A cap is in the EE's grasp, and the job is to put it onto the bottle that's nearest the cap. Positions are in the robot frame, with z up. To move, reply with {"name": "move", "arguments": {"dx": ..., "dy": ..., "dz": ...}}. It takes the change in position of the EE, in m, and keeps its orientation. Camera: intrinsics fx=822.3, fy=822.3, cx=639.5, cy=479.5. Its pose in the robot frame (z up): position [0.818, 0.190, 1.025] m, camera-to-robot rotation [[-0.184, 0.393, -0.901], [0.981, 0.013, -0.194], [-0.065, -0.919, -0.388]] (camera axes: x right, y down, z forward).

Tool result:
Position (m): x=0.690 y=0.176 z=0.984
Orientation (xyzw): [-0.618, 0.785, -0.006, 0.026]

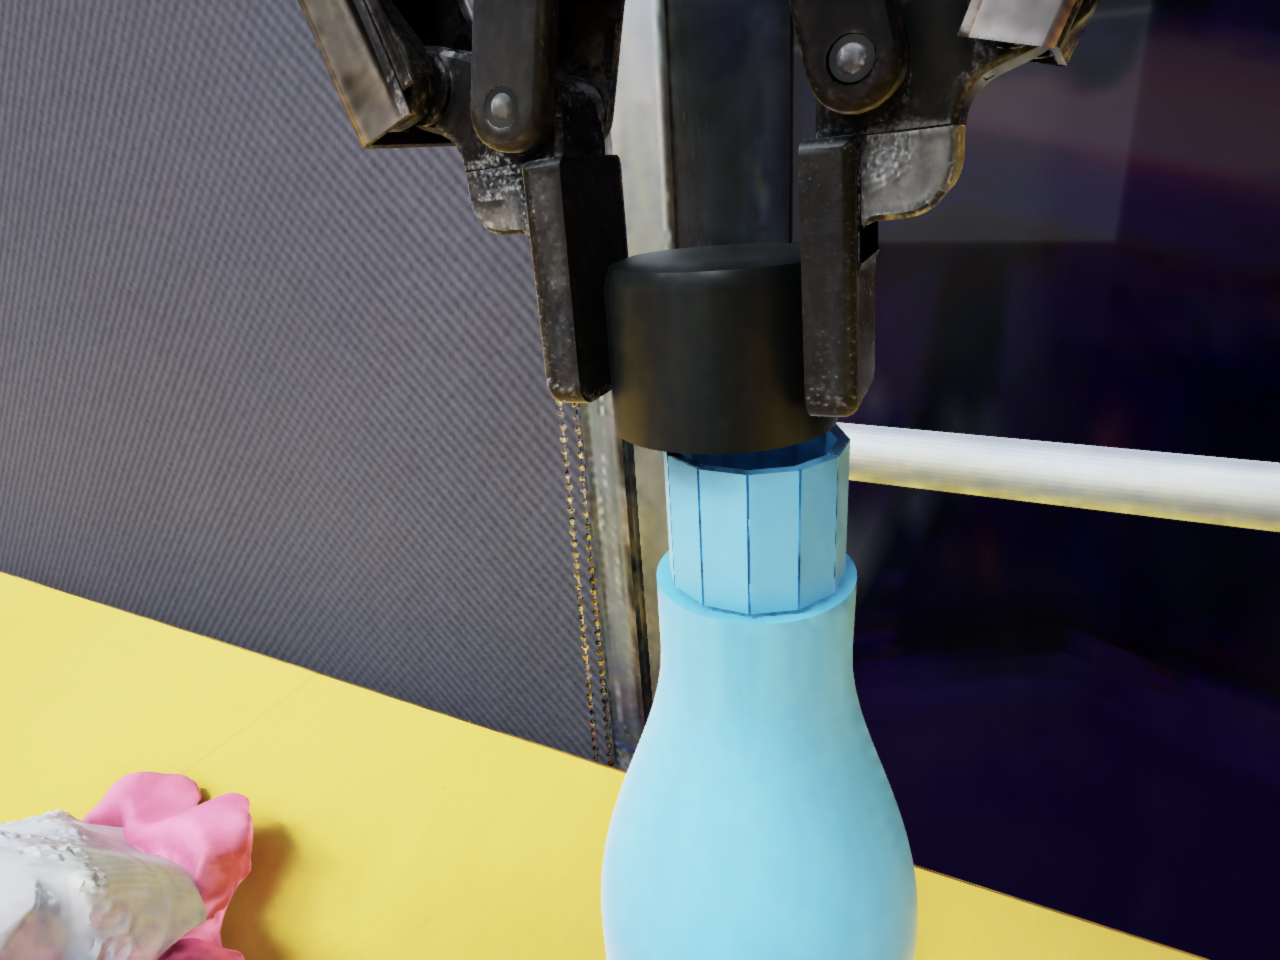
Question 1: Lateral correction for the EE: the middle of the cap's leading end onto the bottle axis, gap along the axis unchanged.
{"name": "move", "arguments": {"dx": -0.001, "dy": 0.005, "dz": 0.000}}
